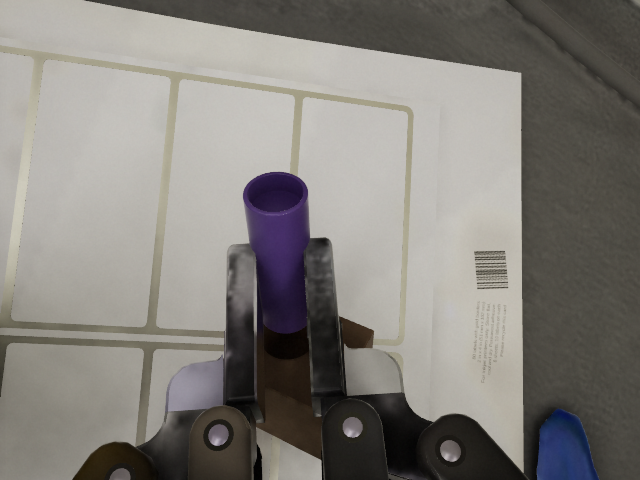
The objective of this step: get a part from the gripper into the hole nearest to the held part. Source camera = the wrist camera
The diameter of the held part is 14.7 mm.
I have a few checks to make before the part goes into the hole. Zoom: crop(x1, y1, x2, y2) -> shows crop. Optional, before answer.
crop(120, 160, 390, 430)
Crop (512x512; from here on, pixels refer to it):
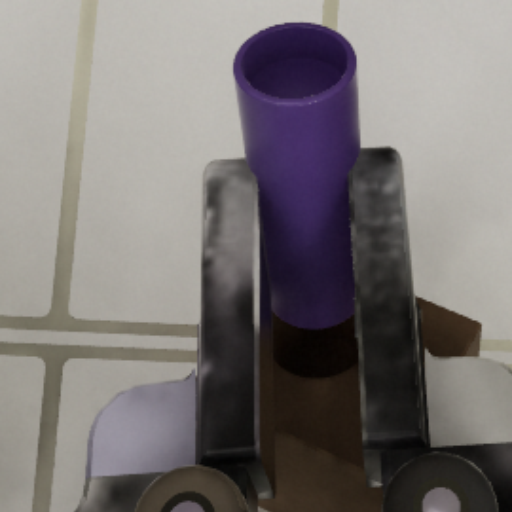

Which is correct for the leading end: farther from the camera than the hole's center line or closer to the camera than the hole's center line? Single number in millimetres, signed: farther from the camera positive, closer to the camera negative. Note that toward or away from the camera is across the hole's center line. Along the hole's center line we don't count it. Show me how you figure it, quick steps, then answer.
Leading end at (315,287), hole at (318,332)
Gap along the axis ≈ 10.6 mm
Pushed straight in, it lands at (319,329)
Its miss has a component of 3.3 px farther from the camera
Scale that way ≈ 5.55 px/mm
Offset = 3.3 / 5.55 = 0.6 mm
Final answer: 0.6

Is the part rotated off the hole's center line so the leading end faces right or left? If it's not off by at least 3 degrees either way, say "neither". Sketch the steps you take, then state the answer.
Leading end at (315,287)
30 mm back along its center line: (302,144)
If it were straight, that would be at (302,144)
The difference has a component of 0.1 px right
At about 8.05 px/mm, that's 0.1 / 8.05 = 0.0 mm
Its tail end leans asin(0.0 / 30) = 0° that way
Final answer: neither

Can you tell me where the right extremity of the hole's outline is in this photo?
(371,326)

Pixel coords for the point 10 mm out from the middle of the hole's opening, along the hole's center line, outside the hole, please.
(314,293)

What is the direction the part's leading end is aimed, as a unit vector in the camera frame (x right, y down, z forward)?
[0.01, 0.68, 0.73]

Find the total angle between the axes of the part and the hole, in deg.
0
